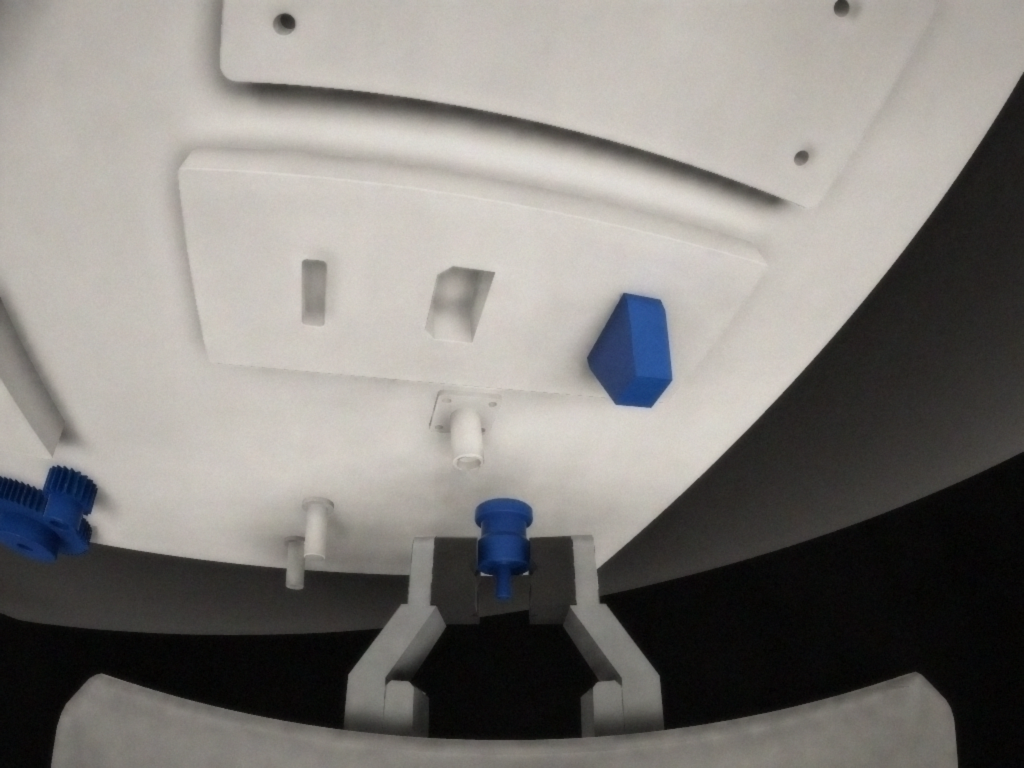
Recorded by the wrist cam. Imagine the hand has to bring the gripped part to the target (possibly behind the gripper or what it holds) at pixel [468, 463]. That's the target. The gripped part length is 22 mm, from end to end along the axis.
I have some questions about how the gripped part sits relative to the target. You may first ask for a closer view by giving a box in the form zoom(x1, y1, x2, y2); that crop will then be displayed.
zoom(380, 430, 590, 640)
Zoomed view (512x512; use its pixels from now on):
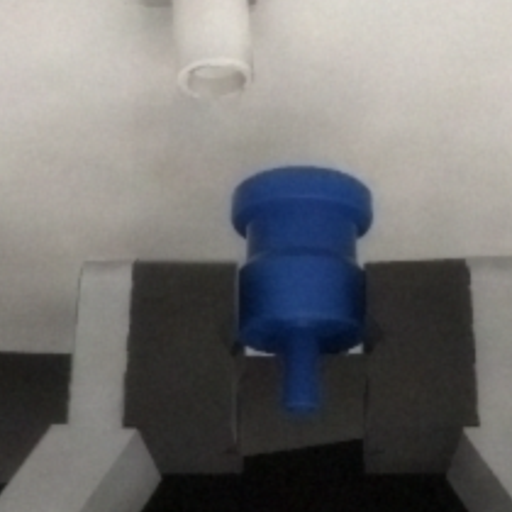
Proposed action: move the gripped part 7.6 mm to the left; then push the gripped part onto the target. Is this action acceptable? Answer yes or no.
No. Swing the gripped part's back end 6° to the right, pivoting on its leading end. Then make that move, and push it straight on.
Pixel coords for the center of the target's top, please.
(216, 81)
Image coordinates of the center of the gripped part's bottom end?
(301, 195)
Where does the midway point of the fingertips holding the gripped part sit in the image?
(302, 270)
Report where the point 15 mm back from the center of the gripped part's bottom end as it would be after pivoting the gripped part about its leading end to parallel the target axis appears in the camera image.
(318, 334)
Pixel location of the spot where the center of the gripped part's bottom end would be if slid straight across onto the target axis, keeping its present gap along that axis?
(226, 201)
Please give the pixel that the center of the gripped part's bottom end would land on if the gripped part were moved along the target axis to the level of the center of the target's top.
(287, 75)
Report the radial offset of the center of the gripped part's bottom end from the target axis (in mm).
7.6
